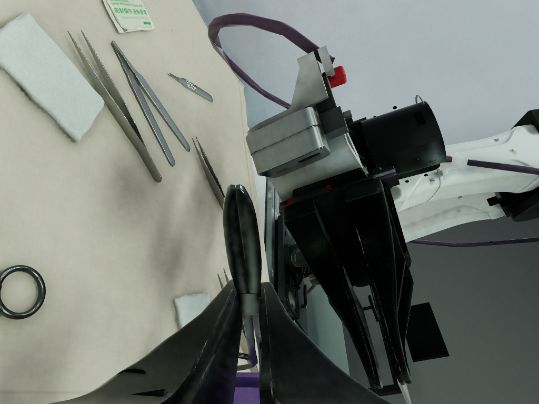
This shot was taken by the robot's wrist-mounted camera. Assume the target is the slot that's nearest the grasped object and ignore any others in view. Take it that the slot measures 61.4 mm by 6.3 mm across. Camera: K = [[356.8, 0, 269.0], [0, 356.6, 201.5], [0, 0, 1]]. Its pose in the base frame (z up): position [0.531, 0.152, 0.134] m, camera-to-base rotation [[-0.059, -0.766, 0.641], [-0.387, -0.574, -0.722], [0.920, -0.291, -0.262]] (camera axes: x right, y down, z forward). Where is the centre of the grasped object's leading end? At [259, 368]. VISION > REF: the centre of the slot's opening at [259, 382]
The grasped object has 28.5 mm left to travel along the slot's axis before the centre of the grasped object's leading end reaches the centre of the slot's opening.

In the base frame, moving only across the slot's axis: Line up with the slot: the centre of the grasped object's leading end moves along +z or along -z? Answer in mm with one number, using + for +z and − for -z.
-0.5

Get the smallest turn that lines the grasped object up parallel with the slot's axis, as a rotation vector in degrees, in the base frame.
[1, 4, -11]

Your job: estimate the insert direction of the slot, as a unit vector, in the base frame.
[-0.18, -0.90, -0.39]

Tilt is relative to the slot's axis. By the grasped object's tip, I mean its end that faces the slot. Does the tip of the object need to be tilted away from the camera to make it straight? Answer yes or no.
no

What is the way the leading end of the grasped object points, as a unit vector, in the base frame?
[0.02, -0.93, -0.38]

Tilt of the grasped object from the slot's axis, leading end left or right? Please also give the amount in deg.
right, 1 deg

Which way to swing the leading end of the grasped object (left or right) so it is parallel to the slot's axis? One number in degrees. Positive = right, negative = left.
-1

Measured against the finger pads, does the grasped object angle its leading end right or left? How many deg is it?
0 deg

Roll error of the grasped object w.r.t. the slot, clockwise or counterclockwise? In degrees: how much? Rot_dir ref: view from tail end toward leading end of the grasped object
counterclockwise, 1 deg

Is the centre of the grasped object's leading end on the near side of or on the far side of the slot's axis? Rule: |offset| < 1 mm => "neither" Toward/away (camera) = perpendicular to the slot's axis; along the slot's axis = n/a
near side

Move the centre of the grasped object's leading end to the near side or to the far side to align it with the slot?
far side
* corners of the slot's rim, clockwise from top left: [212, 376], [307, 378], [307, 388], [211, 386]
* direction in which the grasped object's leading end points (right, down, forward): [0.01, 0.62, 0.78]
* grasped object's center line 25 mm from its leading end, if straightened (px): [258, 346]
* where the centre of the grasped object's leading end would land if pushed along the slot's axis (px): [260, 390]
